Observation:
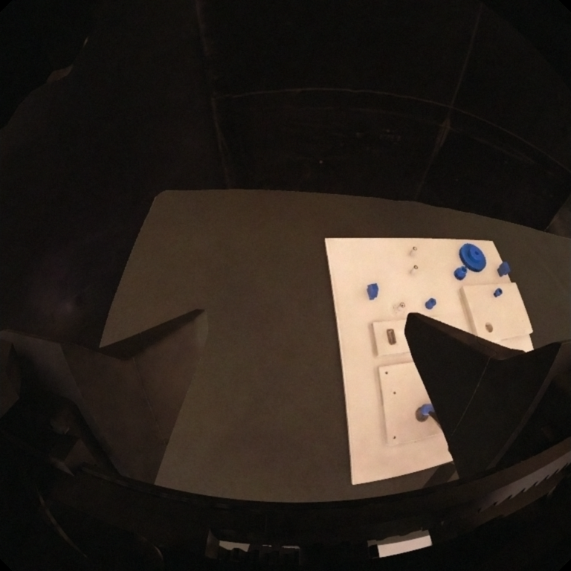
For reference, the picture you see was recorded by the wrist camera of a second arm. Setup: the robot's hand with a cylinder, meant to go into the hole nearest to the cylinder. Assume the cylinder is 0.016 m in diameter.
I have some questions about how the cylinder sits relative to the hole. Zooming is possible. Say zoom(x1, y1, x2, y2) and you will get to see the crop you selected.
zoom(360, 360, 460, 460)
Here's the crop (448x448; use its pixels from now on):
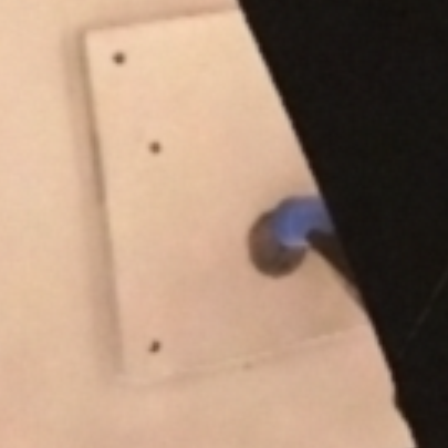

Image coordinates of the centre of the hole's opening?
(277, 243)

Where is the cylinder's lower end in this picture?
(293, 220)

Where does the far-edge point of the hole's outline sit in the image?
(301, 239)

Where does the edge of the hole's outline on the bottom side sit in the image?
(280, 270)

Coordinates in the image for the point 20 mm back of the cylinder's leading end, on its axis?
(321, 219)

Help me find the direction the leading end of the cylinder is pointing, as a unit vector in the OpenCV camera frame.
[0.07, 0.42, 0.90]

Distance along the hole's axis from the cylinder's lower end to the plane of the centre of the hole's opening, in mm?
5.4 mm

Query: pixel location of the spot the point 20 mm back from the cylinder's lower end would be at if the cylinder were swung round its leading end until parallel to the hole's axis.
(325, 214)

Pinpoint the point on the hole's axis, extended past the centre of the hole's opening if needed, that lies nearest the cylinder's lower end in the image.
(285, 242)

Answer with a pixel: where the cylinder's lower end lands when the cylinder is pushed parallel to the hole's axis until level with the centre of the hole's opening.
(286, 222)

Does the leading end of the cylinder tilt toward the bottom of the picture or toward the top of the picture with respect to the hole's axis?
Up

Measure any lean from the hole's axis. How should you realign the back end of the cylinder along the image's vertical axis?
Tilt it up

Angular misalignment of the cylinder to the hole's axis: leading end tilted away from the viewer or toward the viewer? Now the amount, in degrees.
Away, 4 degrees

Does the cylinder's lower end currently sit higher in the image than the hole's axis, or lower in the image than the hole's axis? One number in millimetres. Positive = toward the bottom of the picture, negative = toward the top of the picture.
-6.4

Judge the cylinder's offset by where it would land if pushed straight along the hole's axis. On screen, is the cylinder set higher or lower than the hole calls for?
higher

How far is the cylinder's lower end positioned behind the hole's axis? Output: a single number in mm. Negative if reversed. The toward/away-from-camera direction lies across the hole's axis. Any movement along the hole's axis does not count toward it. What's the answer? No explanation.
3.6
